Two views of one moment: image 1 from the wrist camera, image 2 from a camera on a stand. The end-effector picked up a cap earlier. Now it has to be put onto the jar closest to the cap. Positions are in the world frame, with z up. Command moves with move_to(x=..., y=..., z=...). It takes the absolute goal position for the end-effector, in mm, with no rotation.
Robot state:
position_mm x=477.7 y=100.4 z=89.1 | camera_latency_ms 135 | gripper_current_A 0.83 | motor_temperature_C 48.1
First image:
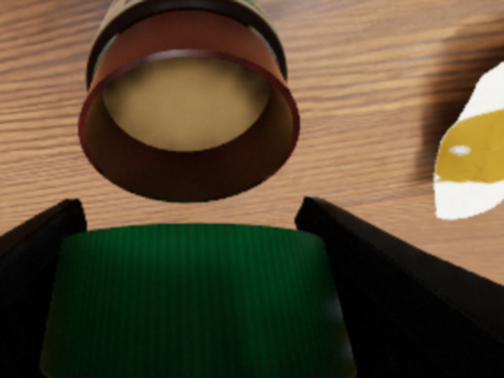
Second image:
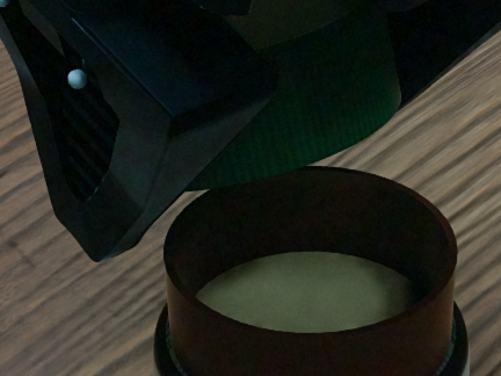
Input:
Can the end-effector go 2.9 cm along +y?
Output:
move_to(x=477.7, y=129.4, z=89.1)

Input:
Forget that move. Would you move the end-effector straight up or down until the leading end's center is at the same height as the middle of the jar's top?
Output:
move_to(x=477.7, y=100.4, z=71.0)
